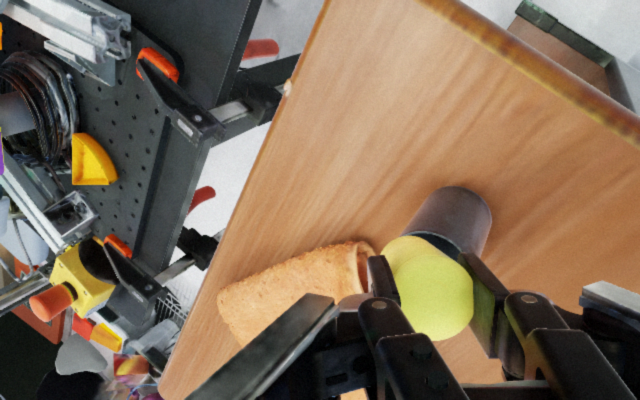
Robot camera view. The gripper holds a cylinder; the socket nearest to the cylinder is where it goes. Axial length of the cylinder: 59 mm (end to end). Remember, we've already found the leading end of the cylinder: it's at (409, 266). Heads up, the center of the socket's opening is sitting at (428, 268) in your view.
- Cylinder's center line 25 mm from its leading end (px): (417, 277)
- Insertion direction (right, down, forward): [0.48, -0.41, 0.78]
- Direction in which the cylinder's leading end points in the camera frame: [0.07, -0.03, 1.00]
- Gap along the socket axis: 19 mm
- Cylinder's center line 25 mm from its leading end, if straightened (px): (390, 296)
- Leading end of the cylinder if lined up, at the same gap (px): (417, 288)
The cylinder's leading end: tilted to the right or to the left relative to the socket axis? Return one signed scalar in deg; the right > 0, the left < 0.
-12.9
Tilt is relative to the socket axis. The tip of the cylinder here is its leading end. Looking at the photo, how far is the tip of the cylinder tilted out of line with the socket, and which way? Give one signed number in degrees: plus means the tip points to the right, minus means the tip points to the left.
-12.9°
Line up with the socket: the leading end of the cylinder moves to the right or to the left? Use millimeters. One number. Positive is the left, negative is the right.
-9
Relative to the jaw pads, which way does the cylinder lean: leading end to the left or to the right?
Right
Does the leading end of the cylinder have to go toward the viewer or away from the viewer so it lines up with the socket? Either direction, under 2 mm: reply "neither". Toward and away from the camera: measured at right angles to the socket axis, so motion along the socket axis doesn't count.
Away
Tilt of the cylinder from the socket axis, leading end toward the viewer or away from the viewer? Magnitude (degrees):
32.4° away
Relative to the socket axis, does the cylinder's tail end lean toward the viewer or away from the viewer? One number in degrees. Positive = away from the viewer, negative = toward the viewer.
-32.4
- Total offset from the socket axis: 13 mm
